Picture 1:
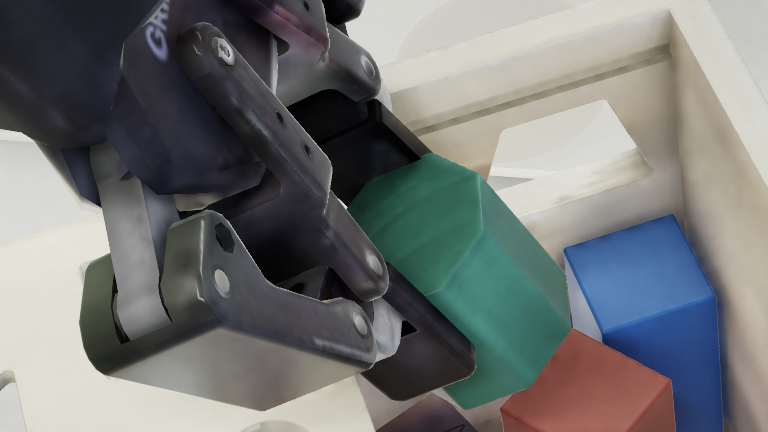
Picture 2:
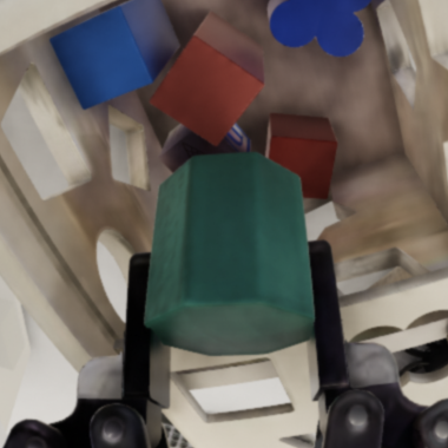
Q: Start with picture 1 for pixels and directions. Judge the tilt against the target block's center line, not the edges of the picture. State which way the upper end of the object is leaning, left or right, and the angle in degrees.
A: Left, 23 degrees
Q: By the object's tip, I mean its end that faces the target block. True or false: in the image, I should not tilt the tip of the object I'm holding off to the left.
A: False
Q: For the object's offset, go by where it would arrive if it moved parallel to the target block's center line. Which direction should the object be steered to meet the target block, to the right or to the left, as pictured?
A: It should be steered to the right.
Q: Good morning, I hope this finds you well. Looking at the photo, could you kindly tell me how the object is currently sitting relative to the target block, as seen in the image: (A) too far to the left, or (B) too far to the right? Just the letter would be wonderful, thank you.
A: A
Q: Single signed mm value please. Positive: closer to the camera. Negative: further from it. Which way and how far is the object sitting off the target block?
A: 8.6
